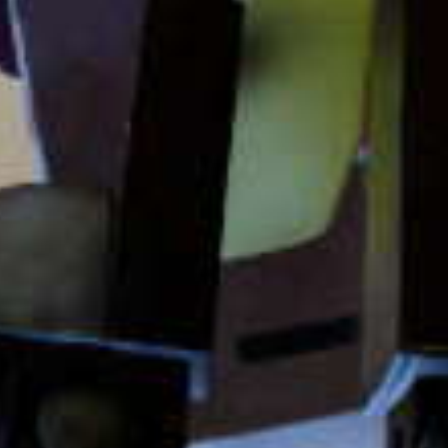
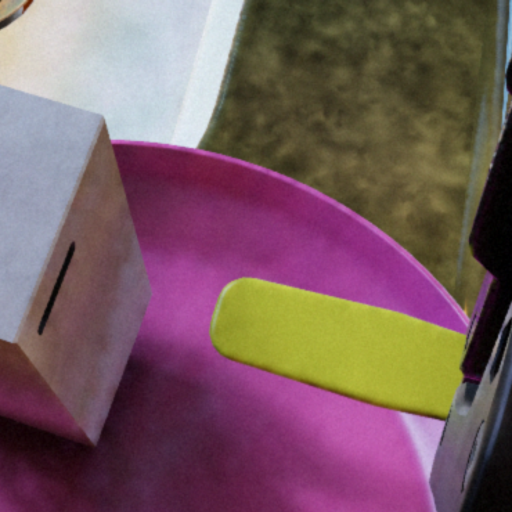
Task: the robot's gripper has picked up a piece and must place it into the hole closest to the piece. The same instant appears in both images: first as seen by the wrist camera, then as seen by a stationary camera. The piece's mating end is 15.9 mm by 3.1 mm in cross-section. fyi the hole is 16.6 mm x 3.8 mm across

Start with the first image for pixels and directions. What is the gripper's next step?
Shift the piece 7.8 mm right and 1.7 mm towards the camera. Then push it straight in.
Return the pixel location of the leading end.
(262, 242)
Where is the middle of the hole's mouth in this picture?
(303, 339)
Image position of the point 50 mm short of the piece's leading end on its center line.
(297, 45)
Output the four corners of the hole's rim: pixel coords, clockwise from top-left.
(234, 338), (364, 312), (373, 339), (241, 366)
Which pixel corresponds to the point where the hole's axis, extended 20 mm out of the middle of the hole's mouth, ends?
(322, 290)
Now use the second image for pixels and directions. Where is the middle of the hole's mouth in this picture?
(56, 288)
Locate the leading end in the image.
(214, 310)
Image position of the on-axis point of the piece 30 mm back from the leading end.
(390, 361)
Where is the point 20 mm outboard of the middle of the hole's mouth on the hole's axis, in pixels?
(171, 325)
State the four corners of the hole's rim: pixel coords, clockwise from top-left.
(72, 238), (76, 246), (40, 337), (36, 331)
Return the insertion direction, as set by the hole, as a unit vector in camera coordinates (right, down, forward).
[-0.94, -0.31, 0.16]
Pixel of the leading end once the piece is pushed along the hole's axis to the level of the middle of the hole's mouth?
(74, 265)
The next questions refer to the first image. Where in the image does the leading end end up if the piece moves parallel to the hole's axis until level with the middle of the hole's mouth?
(246, 309)
